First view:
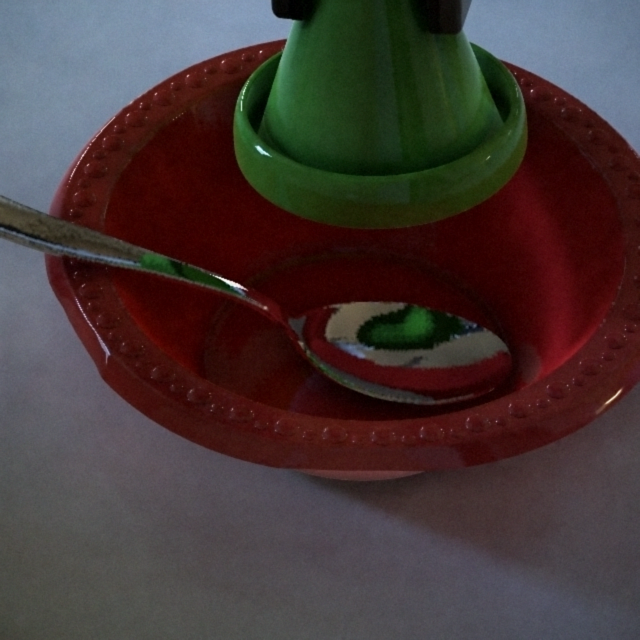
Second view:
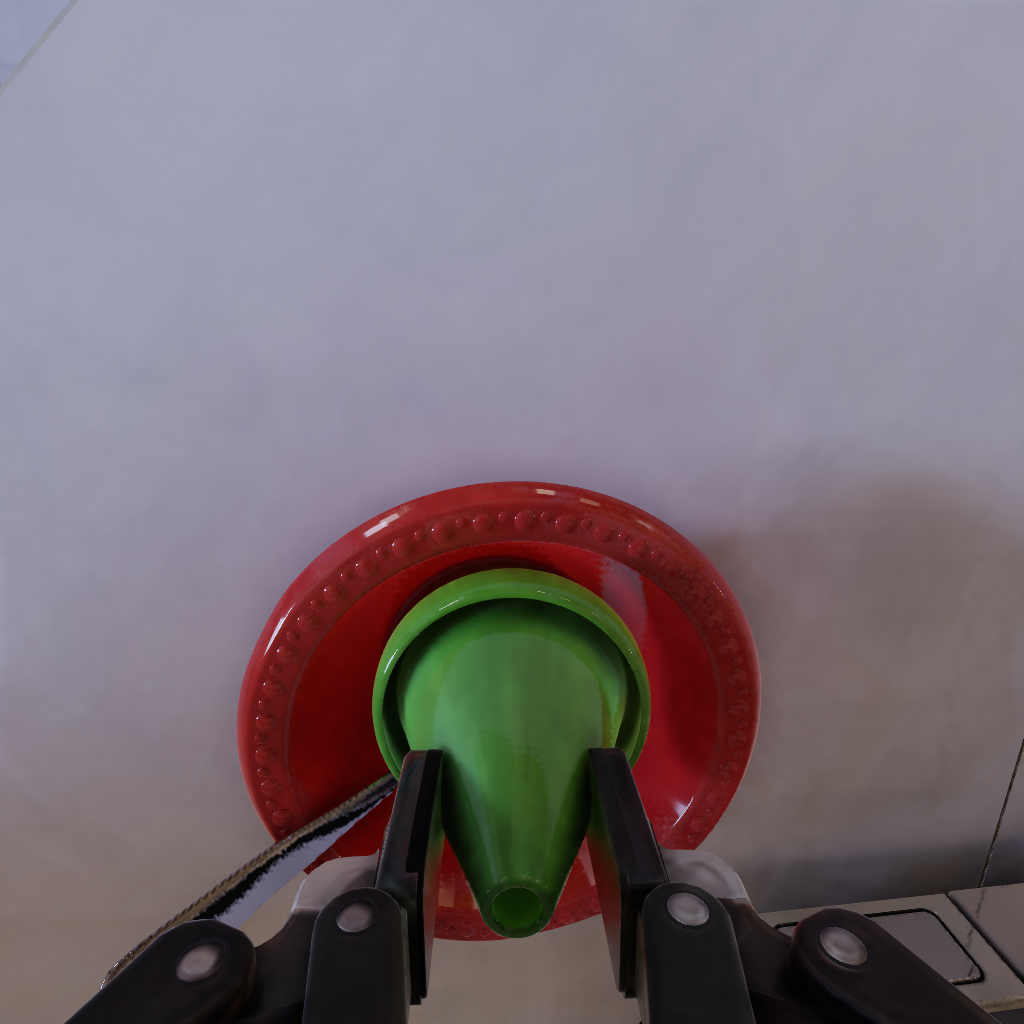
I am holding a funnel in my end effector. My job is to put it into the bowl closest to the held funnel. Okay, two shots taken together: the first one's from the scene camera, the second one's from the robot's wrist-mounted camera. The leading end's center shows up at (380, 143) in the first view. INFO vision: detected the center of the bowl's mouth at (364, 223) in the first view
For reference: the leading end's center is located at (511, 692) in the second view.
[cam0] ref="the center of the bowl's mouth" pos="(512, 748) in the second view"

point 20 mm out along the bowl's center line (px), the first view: (368, 159)
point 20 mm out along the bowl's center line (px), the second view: (521, 799)
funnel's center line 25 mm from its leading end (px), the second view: (513, 748)
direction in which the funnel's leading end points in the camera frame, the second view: [-0.02, -0.23, 0.97]
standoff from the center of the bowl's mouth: 0.006 m
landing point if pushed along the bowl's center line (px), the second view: (509, 680)
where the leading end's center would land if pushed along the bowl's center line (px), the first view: (379, 162)
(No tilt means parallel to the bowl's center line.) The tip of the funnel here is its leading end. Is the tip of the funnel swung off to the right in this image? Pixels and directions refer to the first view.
Yes.
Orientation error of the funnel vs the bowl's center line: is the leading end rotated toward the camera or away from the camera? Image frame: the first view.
toward
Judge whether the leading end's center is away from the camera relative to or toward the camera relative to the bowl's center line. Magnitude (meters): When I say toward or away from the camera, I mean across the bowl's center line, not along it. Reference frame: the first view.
away, 0.022 m
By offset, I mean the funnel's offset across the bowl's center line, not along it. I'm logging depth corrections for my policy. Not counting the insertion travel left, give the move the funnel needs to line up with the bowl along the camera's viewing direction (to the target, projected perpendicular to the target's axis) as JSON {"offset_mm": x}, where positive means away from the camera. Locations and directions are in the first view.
{"offset_mm": -22}
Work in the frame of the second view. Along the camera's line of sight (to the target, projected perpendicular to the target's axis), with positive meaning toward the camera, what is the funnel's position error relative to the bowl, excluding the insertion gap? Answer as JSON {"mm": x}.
{"mm": 22}
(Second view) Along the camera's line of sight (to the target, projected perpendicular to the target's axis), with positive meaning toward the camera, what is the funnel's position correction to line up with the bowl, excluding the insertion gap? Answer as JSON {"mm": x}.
{"mm": -22}
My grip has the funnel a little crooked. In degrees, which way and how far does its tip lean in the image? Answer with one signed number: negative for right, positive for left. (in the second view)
-5°
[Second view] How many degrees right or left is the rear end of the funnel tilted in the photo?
5° left.
